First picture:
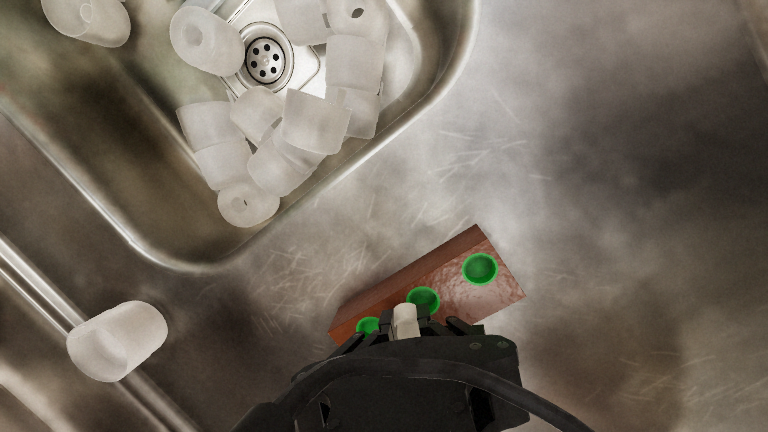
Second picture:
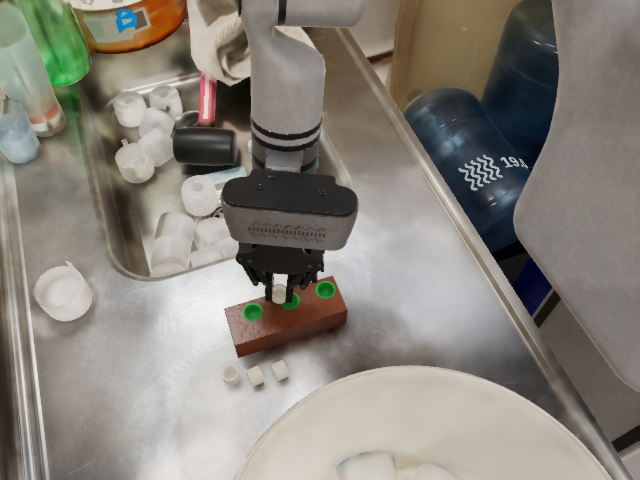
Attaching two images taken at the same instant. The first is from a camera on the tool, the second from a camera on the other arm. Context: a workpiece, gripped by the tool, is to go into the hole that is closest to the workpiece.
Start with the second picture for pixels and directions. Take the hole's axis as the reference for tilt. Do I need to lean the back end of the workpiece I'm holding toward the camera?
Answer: No.
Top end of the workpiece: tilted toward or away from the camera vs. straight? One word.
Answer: toward
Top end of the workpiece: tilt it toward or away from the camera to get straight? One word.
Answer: away
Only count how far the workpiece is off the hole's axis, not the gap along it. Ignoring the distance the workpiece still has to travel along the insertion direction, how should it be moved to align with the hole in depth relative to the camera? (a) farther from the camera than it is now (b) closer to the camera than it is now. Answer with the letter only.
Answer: b
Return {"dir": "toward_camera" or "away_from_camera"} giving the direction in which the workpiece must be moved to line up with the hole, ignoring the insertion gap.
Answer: {"dir": "toward_camera"}
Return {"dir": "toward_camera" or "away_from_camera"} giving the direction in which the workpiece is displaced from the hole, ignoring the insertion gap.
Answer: {"dir": "away_from_camera"}
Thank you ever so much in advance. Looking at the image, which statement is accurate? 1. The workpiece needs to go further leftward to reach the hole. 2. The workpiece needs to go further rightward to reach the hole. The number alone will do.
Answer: 2
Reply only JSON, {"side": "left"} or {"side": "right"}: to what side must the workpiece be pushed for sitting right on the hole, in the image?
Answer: {"side": "right"}
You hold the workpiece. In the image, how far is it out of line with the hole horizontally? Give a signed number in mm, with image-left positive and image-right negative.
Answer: +10.8 mm
